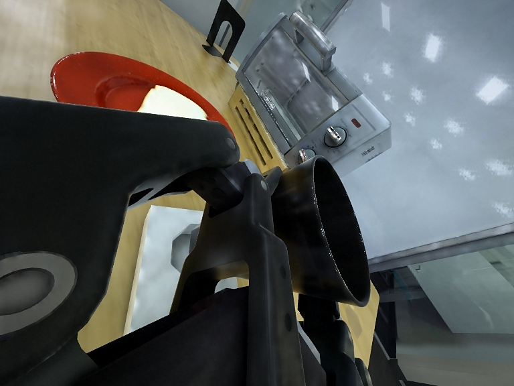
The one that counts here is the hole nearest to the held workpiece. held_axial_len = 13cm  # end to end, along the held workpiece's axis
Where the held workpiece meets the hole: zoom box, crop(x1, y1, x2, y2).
crop(120, 20, 400, 300)
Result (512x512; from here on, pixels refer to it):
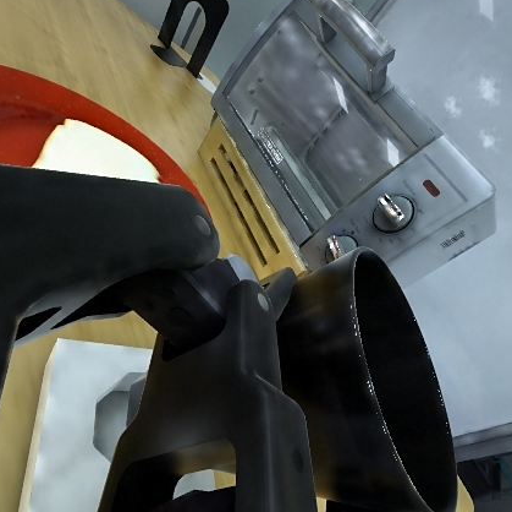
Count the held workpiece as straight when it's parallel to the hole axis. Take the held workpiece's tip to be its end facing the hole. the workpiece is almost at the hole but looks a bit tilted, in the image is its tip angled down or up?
its tip is angled up.
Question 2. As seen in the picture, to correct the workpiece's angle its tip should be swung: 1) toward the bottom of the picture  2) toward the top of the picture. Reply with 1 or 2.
1
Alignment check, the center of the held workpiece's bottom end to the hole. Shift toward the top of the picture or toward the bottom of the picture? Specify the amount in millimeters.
Down, 6.2 mm
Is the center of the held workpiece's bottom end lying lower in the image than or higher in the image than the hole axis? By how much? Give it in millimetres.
Higher, 6.2 mm
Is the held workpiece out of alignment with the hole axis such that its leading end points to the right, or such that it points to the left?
Left
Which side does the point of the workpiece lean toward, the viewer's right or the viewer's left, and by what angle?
The viewer's left, 10°
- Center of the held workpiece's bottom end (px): (169, 406)
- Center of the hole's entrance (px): (148, 419)
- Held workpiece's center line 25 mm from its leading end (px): (195, 402)
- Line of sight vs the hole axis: 26°
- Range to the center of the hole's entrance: 18.0 cm
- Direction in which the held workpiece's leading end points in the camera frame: [-0.74, 0.29, 0.61]
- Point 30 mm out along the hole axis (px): (171, 402)
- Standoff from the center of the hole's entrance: 8.9 mm
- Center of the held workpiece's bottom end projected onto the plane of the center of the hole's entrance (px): (162, 411)
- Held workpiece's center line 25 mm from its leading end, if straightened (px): (189, 392)
